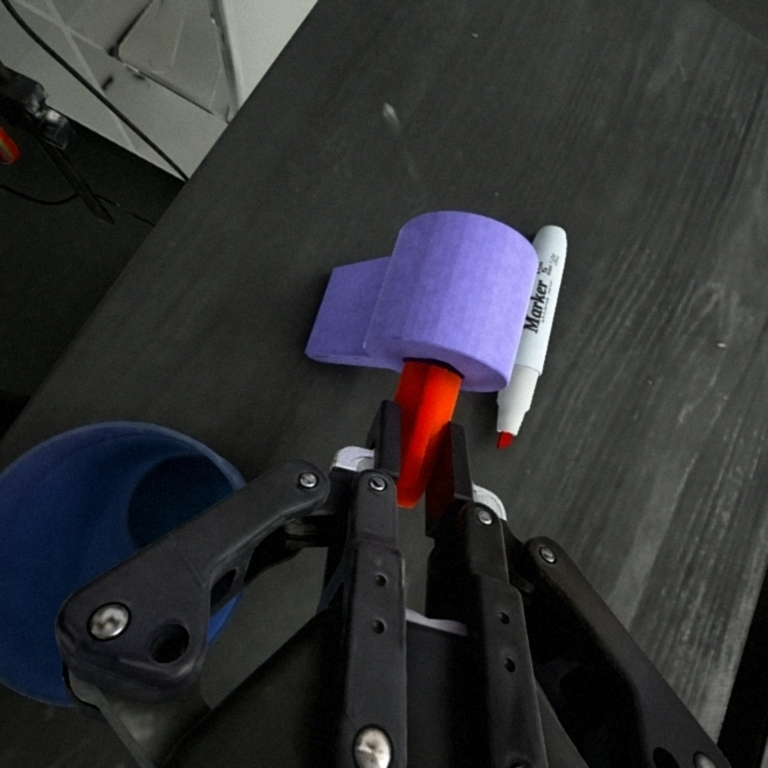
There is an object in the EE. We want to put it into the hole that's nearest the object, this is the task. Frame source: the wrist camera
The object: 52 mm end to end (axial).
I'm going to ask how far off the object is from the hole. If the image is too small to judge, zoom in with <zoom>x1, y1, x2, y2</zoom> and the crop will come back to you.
<zoom>340, 310, 560, 530</zoom>
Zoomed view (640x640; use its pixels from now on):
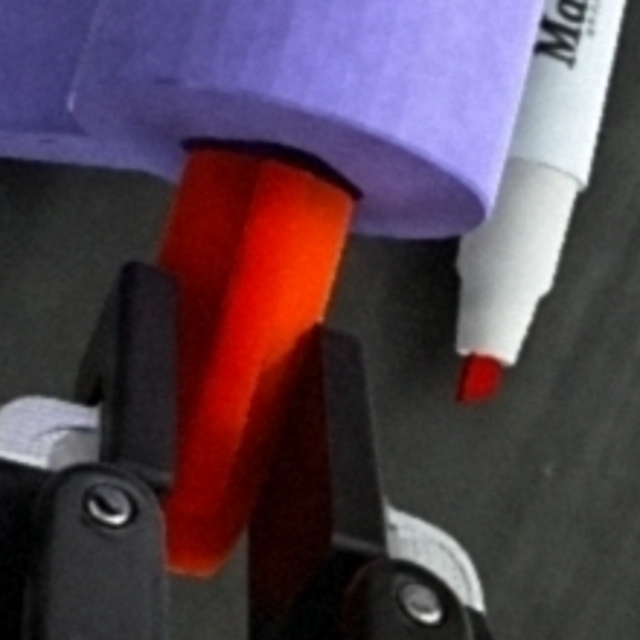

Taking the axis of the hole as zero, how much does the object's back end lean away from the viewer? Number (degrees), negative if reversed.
-1.9

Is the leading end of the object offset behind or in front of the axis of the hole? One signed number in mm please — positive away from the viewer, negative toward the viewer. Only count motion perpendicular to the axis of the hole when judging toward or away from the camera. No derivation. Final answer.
1.8

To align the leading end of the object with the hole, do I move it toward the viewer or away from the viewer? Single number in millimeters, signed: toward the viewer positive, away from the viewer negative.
1.8
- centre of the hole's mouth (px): (272, 168)
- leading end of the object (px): (271, 177)
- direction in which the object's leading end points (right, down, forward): [0.29, -0.93, 0.22]
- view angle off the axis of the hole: 75.5°
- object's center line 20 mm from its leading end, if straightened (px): (230, 321)
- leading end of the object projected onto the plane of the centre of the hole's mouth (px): (273, 172)
